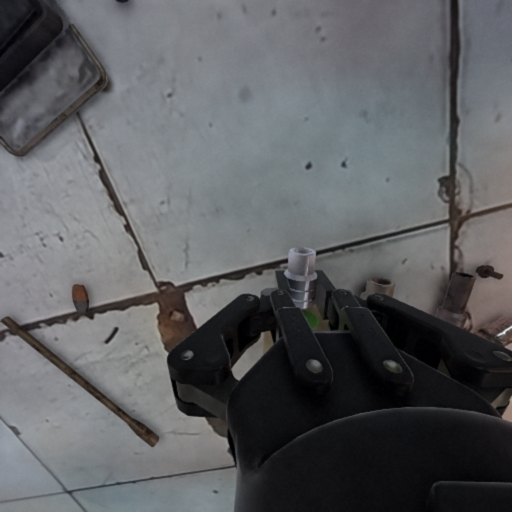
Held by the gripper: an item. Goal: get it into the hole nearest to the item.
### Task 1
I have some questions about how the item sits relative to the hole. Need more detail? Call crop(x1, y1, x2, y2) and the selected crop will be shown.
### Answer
crop(240, 240, 360, 360)
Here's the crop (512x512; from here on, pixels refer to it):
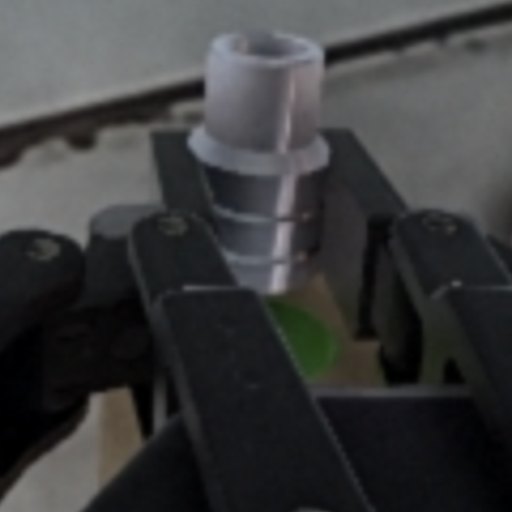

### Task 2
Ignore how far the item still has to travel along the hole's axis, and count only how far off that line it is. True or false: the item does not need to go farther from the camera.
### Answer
False

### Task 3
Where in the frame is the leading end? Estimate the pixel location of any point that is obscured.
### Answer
(250, 258)

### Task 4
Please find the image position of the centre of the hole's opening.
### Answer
(264, 336)

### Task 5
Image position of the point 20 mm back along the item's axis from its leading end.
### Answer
(257, 162)

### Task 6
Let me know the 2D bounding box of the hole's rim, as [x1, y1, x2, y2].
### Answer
[197, 299, 334, 379]

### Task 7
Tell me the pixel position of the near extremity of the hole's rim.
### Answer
(262, 378)

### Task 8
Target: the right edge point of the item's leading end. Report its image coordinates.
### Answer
(321, 267)

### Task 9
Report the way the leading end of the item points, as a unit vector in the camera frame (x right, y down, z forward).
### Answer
[0.00, 0.95, 0.31]

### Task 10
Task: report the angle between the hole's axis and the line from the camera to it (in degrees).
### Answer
56

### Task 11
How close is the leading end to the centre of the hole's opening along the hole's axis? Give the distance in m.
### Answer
0.0194 m

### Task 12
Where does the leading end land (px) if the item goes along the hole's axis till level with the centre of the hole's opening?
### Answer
(243, 345)

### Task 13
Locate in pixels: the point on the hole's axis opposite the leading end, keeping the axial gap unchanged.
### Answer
(272, 250)
